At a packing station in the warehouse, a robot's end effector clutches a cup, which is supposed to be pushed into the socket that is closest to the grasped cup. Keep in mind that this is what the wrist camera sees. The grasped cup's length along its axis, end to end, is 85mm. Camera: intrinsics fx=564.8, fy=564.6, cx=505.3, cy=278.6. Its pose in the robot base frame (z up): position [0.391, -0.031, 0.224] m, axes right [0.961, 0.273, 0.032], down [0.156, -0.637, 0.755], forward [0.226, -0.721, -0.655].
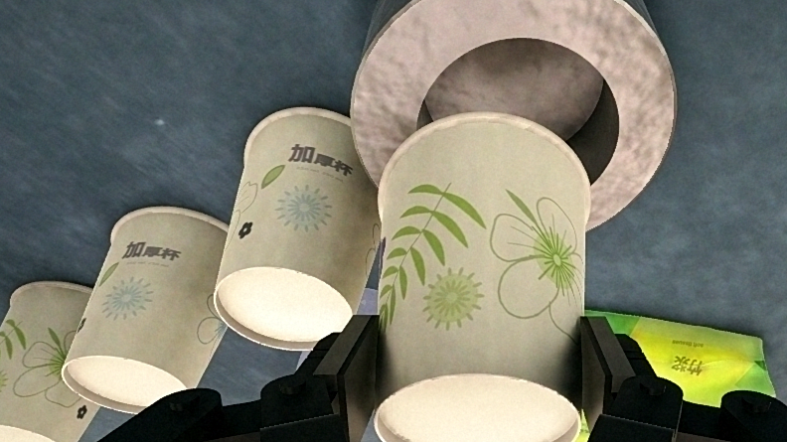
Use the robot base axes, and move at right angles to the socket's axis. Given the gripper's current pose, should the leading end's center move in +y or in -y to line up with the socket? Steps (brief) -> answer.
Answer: Move right ≈ 12.6 mm, along [0.96, 0.29, 0.00]
Move away from the camera ≈ -8.8 mm, along [0.29, -0.96, 0.00]
y: 12.6 × 0.29 + -8.8 × -0.96 = 12.1 mm
Answer: +y
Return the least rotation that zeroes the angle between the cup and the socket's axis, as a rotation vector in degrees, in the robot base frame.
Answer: [0, 1, 0]
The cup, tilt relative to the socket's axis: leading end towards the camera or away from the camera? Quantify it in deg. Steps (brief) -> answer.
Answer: If it were straight, the cup would be seen about 41° from end-on
It's seen about 41° from end-on
Its rear end leans 41 - 41 = 0°
Answer: 0°
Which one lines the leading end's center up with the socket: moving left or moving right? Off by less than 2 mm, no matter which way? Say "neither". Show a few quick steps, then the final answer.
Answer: Leading end at (481, 204), socket at (514, 139)
Gap along the axis ≈ 25.1 mm
Pushed straight in, it lands at (481, 160)
Its miss has a component of 33.5 px left
Scale that way ≈ 2.67 px/mm
Offset = 33.5 / 2.67 = 12.5 mm
Answer: Right
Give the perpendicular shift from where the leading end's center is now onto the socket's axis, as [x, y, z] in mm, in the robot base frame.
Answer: [9.4, 12.1, 0.0]
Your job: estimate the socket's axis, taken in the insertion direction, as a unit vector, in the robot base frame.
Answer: [0.00, 0.00, -1.00]
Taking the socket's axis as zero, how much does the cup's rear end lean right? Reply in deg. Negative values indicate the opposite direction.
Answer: -1
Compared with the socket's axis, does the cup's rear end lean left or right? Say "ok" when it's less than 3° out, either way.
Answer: ok
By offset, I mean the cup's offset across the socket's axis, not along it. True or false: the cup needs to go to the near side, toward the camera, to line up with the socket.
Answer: True
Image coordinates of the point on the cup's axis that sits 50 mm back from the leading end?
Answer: (478, 317)
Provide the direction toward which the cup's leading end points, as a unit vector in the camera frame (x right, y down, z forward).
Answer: [-0.01, -0.75, 0.66]
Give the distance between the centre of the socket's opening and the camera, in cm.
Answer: 21.5 cm
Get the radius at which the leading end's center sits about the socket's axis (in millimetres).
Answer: 15.3 mm
